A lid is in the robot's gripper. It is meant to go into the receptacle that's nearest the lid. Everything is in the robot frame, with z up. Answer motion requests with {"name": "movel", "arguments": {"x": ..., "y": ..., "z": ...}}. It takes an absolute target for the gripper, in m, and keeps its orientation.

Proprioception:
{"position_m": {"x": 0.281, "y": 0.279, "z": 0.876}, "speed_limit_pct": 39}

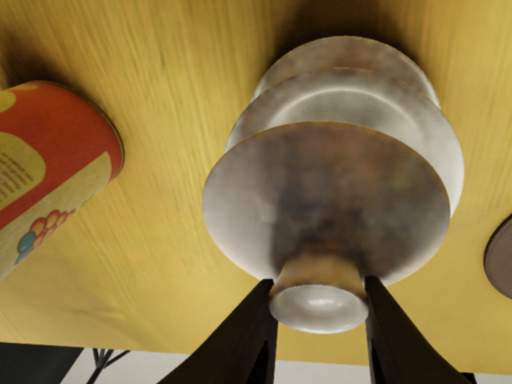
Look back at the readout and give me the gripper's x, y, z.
{"x": 0.281, "y": 0.279, "z": 0.876}
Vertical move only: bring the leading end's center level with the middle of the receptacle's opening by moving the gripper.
{"name": "movel", "arguments": {"x": 0.281, "y": 0.279, "z": 0.854}}
